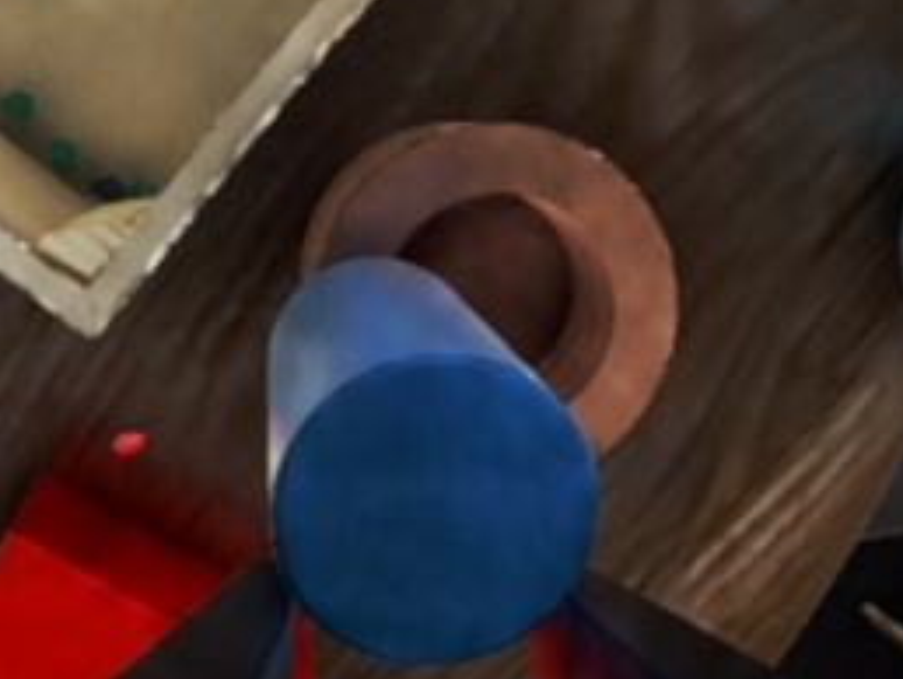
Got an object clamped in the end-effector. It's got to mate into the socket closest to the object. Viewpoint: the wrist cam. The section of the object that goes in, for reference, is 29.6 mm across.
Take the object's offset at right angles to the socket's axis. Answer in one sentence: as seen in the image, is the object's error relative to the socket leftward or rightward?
Its error is leftward.
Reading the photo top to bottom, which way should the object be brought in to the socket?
Toward the top
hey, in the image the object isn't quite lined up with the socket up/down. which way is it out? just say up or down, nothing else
down
